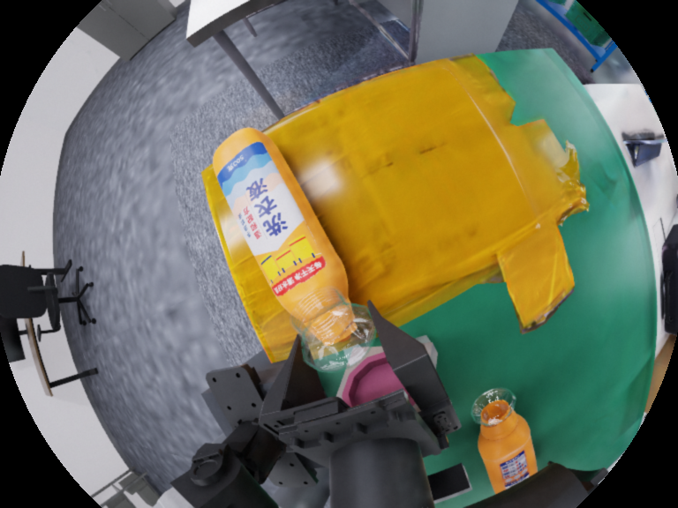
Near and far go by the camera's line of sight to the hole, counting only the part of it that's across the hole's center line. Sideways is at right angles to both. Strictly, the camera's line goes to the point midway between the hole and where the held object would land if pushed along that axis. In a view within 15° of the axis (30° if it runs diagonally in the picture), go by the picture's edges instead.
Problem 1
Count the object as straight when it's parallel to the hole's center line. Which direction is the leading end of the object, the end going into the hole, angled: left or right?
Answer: left
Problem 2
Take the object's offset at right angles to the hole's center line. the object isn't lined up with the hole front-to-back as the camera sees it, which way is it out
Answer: back, away from the camera
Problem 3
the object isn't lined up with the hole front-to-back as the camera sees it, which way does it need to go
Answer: forward, toward the camera
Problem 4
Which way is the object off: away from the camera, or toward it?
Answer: away
